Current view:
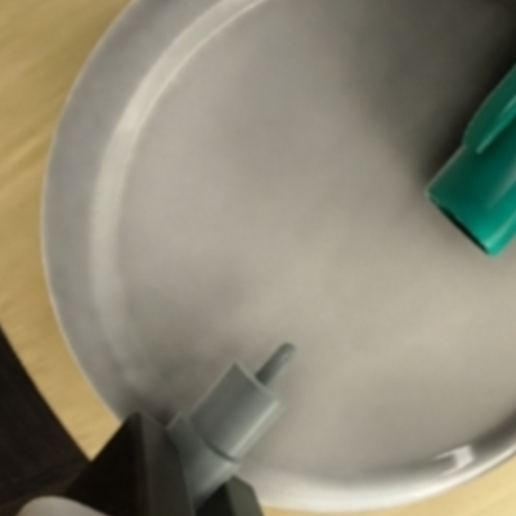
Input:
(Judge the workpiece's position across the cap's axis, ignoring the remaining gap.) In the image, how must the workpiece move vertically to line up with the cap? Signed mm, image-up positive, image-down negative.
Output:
-4.8 mm
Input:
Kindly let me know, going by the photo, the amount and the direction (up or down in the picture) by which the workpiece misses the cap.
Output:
Up, 4.8 mm
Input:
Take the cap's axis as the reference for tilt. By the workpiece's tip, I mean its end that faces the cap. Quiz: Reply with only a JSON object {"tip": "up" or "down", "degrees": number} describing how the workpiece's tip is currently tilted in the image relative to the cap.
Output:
{"tip": "up", "degrees": 4}
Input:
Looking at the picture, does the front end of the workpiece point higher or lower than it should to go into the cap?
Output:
higher
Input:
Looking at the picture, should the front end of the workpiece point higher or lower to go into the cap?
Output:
lower
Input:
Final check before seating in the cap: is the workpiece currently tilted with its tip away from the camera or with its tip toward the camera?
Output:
It is tilted with its tip 10° away from the camera.
